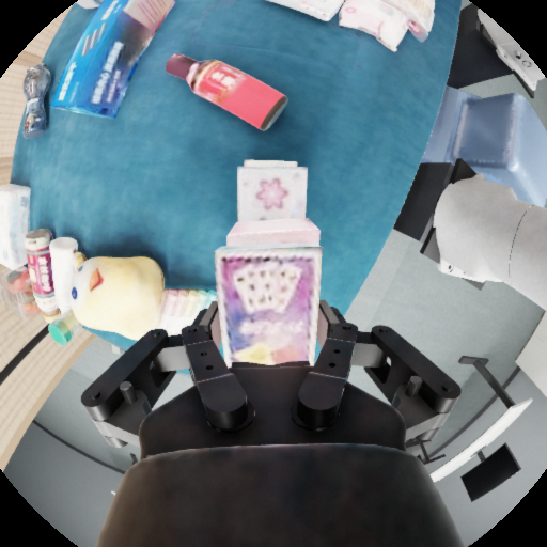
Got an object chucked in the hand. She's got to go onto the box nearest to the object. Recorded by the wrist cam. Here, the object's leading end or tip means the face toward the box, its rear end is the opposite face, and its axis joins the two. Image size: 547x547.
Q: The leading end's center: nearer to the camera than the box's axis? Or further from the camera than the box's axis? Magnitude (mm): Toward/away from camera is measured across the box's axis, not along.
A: Further, 3.0 mm

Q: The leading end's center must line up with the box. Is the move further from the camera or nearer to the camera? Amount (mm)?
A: Nearer, 3.0 mm

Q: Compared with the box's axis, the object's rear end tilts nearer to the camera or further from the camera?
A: Nearer

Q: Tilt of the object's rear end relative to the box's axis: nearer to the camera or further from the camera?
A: Nearer

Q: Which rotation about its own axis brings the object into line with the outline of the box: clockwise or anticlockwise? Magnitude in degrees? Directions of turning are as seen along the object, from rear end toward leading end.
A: 0°

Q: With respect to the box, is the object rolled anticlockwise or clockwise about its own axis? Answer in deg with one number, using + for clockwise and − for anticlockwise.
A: 0
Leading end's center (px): (268,311)
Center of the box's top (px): (271,295)
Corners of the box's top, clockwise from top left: (221,230), (321,229), (310,345), (232,346)
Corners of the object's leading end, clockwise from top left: (219,243), (316,242), (308,364), (229,365)
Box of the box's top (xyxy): [221, 229, 321, 346]
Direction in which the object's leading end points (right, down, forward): [-0.03, -0.26, 0.96]
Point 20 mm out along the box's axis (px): (271,309)
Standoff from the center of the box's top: 17.6 mm
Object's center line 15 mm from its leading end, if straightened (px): (268,323)
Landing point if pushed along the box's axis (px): (268,298)
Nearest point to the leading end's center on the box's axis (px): (271,307)
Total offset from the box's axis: 3.7 mm
